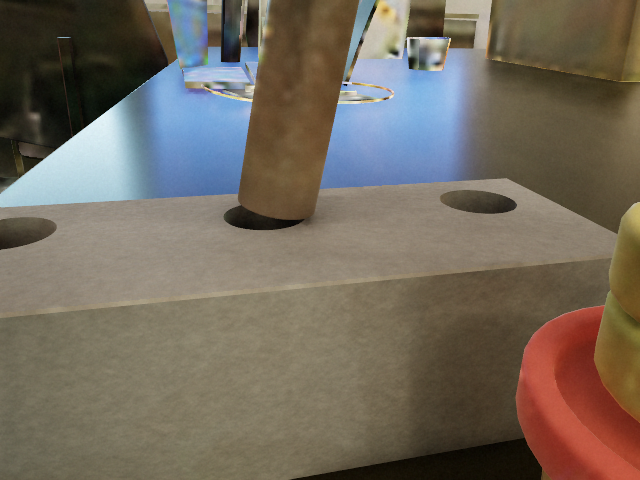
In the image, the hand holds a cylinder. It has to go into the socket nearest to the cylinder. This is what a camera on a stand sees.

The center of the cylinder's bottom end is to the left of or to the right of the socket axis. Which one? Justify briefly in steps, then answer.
Leading end at (276, 204), socket at (265, 215)
Gap along the axis ≈ 3.0 mm
Pushed straight in, it lands at (276, 214)
Its miss has a component of 11.6 px to the right
Scale that way ≈ 3.55 px/mm
Offset = 11.6 / 3.55 = 3.3 mm
=> Right
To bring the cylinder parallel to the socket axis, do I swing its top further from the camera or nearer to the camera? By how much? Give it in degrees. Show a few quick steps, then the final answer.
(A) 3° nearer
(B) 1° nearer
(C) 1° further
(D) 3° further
If it were straight, the cylinder would be seen about 71° from end-on
It's seen about 70° from end-on
Its top leans 71 - 70 = 1° nearer to the camera, so its leading end points further from the camera
=> C
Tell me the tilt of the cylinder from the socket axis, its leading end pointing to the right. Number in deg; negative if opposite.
-10
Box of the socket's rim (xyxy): [223, 202, 306, 230]
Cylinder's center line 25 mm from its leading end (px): (292, 117)
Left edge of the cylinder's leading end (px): (237, 198)
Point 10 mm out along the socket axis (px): (264, 181)
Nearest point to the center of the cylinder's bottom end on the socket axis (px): (264, 205)
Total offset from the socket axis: 3.3 mm
